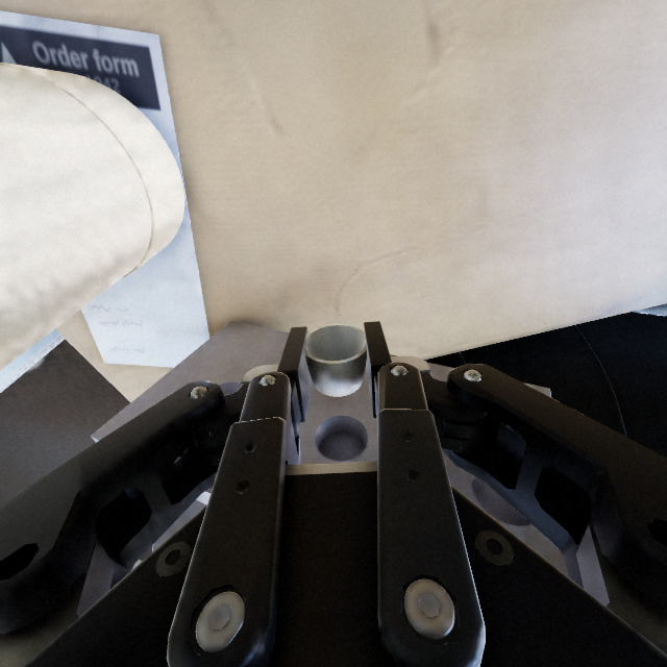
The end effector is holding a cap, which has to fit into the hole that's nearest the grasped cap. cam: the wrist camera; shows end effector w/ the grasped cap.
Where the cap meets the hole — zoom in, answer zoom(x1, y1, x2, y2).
zoom(250, 310, 430, 490)
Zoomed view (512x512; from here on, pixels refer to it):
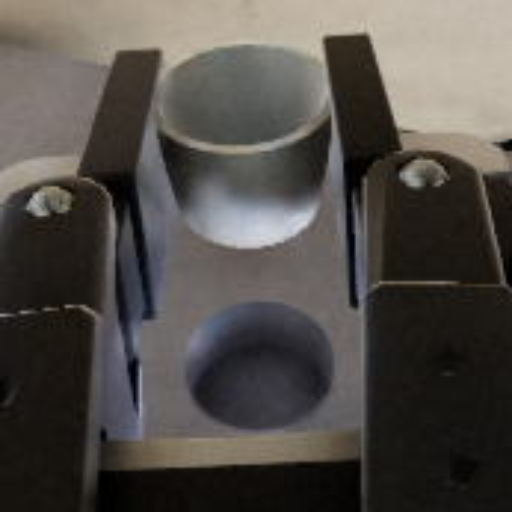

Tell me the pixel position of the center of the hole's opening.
(258, 361)

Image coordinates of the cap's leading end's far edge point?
(246, 152)

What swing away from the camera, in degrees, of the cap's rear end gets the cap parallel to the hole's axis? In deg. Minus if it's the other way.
-1

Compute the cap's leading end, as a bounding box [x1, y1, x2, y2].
[178, 152, 322, 252]

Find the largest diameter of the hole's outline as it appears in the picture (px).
151 px

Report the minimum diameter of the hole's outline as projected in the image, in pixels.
129 px

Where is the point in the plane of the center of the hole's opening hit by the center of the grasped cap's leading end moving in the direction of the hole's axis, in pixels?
(259, 333)

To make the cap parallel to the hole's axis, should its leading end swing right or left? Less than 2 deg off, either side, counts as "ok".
ok

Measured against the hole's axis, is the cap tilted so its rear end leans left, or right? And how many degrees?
0 deg

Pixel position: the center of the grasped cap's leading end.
(249, 199)

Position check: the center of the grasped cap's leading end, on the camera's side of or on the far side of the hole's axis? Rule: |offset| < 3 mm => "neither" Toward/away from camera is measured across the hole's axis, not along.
far side

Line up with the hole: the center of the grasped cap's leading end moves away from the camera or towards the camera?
towards

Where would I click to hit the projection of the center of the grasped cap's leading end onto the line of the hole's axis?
(247, 226)

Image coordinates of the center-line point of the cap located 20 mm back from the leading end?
(241, 92)
